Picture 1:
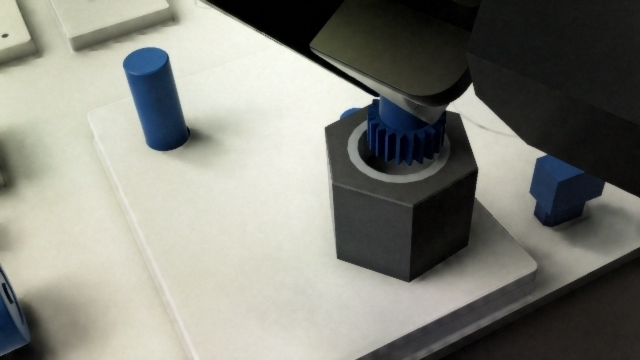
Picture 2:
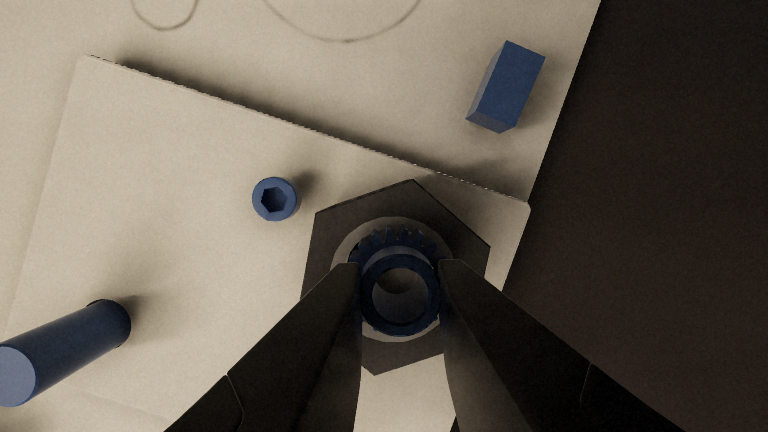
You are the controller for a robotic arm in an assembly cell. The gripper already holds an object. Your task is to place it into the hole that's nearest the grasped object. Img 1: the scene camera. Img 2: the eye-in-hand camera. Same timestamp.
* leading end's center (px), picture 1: (405, 139)
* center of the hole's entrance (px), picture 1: (398, 146)
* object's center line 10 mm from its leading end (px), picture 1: (406, 113)
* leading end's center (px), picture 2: (396, 272)
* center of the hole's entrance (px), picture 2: (393, 280)
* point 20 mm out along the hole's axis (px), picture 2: (394, 305)
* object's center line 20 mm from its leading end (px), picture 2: (400, 295)
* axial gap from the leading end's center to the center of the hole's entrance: 1.6 mm
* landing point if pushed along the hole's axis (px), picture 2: (396, 270)
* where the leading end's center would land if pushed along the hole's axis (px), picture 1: (405, 143)
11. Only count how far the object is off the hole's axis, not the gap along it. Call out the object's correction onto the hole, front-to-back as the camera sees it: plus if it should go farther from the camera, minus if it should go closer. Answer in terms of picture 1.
-1.4 mm
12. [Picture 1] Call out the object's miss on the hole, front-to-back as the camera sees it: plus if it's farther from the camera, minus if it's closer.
+1.4 mm
